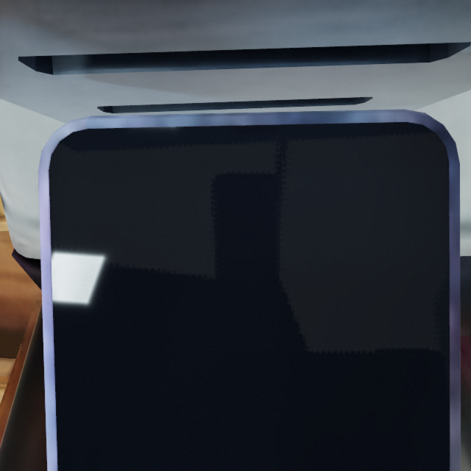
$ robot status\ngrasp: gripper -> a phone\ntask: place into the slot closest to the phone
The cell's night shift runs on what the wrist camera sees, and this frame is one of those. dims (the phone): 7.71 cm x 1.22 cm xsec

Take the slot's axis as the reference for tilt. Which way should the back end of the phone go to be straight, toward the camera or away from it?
Away from the camera, by 4°.
